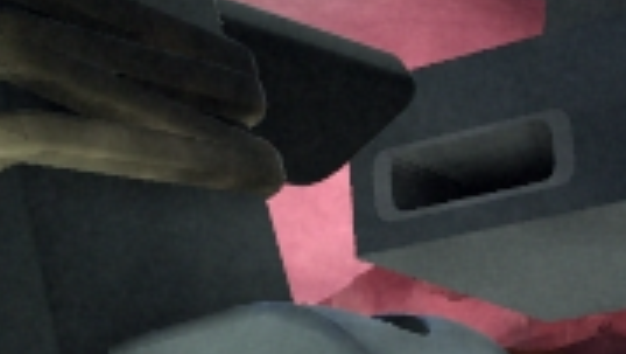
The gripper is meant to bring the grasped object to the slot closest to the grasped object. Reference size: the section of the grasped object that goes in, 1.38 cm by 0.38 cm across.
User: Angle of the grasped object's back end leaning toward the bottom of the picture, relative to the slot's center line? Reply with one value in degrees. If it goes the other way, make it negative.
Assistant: 5
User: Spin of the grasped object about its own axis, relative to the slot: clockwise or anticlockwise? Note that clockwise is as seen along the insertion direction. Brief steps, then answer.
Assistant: Across its leading end, its midline runs from [314, 171] to [418, 74]
Matched to the slot, that would run from [302, 139] to [431, 107]
So it's rolled about 29° anticlockwise
Answer: Anticlockwise
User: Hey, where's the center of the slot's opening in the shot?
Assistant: [470, 166]
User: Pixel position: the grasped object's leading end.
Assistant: [365, 123]
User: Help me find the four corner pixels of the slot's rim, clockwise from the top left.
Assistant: [388, 155], [550, 116], [556, 178], [393, 214]
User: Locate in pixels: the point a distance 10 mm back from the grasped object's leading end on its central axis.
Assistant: [297, 107]
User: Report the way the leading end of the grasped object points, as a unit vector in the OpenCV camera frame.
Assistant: [0.61, 0.16, 0.77]
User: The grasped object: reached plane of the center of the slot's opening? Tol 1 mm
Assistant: No
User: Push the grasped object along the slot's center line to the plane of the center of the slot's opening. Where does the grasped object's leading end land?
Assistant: [464, 165]
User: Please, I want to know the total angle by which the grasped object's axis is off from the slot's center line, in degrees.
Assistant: 7
